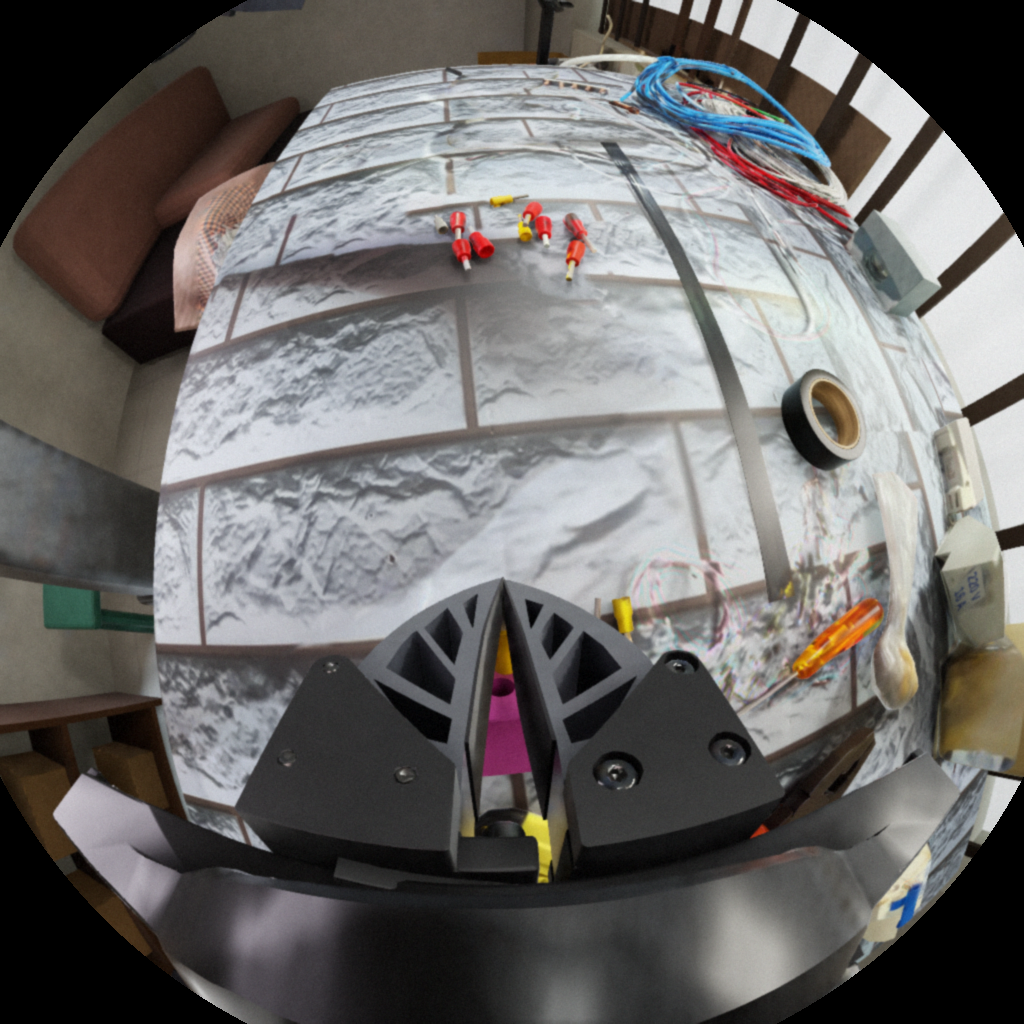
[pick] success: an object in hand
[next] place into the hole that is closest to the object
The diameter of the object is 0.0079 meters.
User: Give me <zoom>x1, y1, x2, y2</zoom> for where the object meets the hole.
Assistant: <zoom>440, 590, 580, 730</zoom>
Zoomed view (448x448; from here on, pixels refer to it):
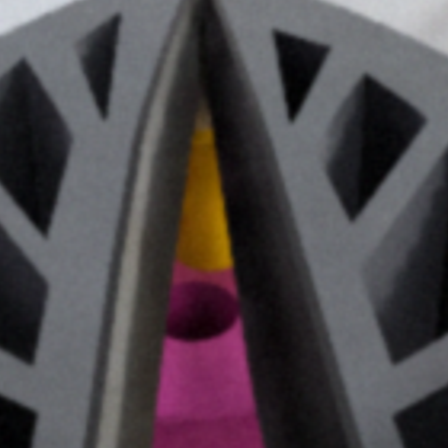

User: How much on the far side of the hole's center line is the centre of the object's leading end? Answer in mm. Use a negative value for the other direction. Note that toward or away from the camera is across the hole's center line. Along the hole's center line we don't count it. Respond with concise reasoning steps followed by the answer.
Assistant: Leading end at (210, 248), hole at (193, 310)
Gap along the axis ≈ 0.8 mm
Pushed straight in, it lands at (210, 253)
Its miss has a component of 56.2 px to the far side
Scale that way ≈ 6.34 px/mm
Offset = 56.2 / 6.34 = 8.9 mm
=> 8.9

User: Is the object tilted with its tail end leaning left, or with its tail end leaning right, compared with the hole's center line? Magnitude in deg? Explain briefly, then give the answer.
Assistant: Leading end at (210, 248)
20 mm back along its center line: (200, 86)
If it were straight, that would be at (203, 86)
The difference has a component of 2.1 px left
At about 10.53 px/mm, that's 2.1 / 10.53 = 0.2 mm
Its tail end leans asin(0.2 / 20) = 1° that way, so its leading end points right
=> Left, 1 degree

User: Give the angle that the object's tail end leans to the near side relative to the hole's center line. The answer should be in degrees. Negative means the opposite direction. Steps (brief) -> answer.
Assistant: Leading end at (210, 248)
20 mm back along its center line: (200, 86)
If it were straight, that would be at (203, 86)
The difference has a component of 0.1 px to the near side
At about 5.51 px/mm, that's 0.1 / 5.51 = 0.0 mm
Its tail end leans asin(0.0 / 20) = 0° that way
=> 0
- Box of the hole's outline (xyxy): [147, 281, 239, 341]
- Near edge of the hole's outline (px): (195, 341)
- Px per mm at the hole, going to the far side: 6.7
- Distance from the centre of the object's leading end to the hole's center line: 9.1 mm
